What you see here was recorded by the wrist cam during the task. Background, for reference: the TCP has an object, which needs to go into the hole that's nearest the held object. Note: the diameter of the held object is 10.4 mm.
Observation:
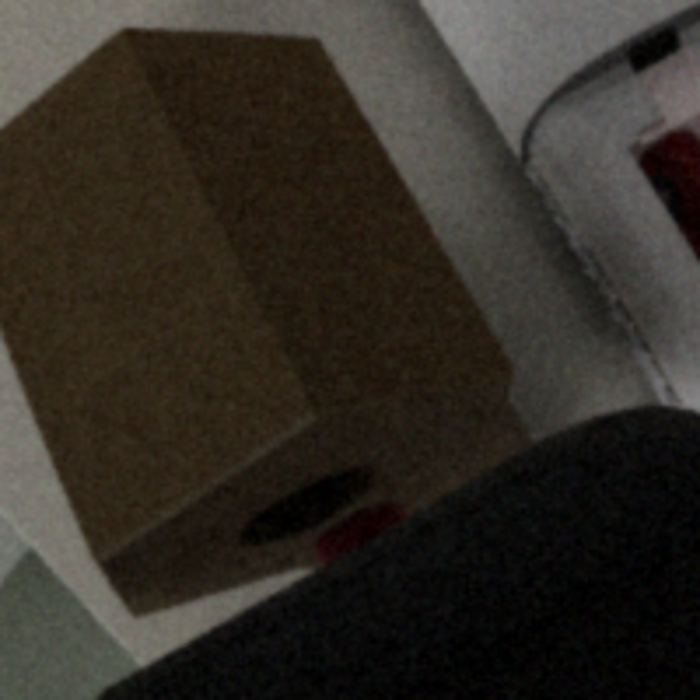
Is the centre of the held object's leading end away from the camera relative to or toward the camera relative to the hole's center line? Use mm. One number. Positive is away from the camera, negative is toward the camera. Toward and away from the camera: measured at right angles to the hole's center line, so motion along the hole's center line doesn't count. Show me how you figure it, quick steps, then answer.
Leading end at (356, 524), hole at (310, 507)
Gap along the axis ≈ 3.3 mm
Pushed straight in, it lands at (341, 496)
Its miss has a component of 4.3 px away from the camera
Scale that way ≈ 2.54 px/mm
Offset = 4.3 / 2.54 = 1.7 mm
Final answer: 1.7

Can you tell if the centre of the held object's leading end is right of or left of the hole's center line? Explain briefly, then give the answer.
Leading end at (356, 524), hole at (310, 507)
Gap along the axis ≈ 3.3 mm
Pushed straight in, it lands at (341, 496)
Its miss has a component of 32.7 px right
Scale that way ≈ 10.1 px/mm
Offset = 32.7 / 10.1 = 3.2 mm
Final answer: right

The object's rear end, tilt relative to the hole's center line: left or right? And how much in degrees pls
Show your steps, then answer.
Leading end at (356, 524)
10 mm back along its center line: (401, 612)
If it were straight, that would be at (402, 613)
The difference has a component of 0.2 px left
At about 10.32 px/mm, that's 0.2 / 10.32 = 0.0 mm
Its rear end leans asin(0.0 / 10) = 0° that way
Final answer: 0°

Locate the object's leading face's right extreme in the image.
(402, 500)

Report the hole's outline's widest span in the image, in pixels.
155 px

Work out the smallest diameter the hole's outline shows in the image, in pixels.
40 px

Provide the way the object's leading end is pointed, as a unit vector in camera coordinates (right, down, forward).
[-0.46, -0.82, 0.34]

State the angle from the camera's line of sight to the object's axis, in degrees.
73°

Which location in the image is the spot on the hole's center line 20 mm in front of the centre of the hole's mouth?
(404, 688)

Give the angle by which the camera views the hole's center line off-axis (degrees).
75°

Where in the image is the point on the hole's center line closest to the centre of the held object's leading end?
(325, 536)
